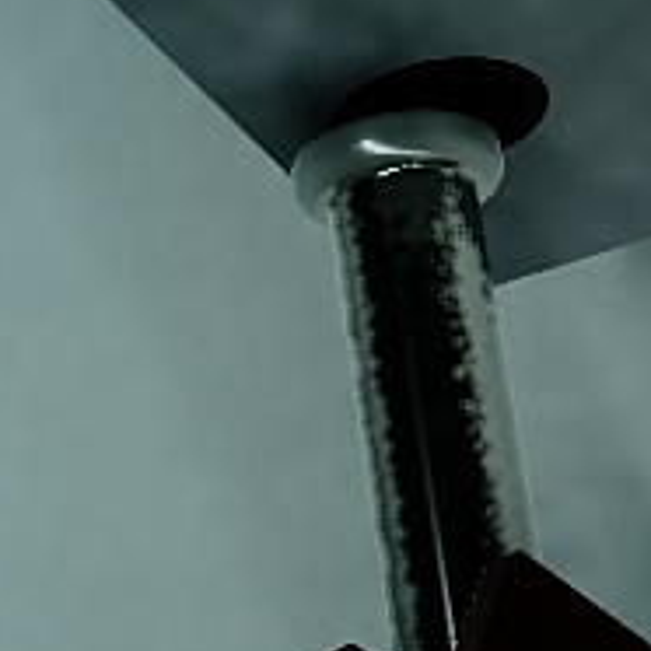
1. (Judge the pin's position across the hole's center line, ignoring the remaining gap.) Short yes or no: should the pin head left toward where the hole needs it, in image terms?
No
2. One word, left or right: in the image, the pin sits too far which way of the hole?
left
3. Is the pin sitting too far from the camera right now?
No
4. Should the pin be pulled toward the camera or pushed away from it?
pushed
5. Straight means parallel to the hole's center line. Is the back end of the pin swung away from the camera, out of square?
Yes
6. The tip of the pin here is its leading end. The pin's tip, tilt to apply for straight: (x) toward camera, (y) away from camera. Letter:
y
